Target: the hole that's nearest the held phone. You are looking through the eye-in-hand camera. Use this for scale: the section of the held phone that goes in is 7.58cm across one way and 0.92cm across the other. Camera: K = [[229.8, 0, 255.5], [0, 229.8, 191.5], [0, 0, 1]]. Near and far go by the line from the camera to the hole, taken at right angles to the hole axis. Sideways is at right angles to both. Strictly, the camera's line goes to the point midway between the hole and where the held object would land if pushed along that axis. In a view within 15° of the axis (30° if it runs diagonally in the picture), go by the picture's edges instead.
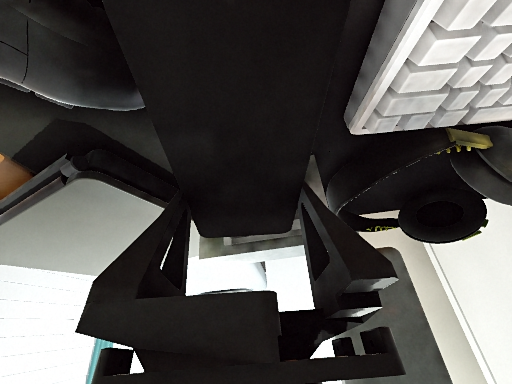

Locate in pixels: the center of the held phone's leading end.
(245, 231)
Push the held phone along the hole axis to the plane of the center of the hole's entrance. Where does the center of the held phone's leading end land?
(247, 234)
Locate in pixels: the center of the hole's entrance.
(268, 231)
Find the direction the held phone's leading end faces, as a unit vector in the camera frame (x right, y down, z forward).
[0.00, 0.61, 0.79]
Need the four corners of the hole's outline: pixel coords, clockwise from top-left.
(223, 230), (313, 216), (316, 232), (223, 245)
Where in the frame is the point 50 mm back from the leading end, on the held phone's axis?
(243, 197)
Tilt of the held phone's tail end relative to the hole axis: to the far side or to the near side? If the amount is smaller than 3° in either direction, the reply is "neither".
neither
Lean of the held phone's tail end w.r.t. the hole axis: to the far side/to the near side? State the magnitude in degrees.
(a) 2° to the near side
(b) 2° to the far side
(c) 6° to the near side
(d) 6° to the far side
b
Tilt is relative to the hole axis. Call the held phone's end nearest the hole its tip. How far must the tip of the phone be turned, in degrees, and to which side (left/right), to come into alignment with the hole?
14 degrees, right
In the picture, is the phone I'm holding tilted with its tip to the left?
Yes
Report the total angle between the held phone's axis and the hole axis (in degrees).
14°
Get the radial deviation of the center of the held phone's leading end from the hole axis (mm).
18.1 mm
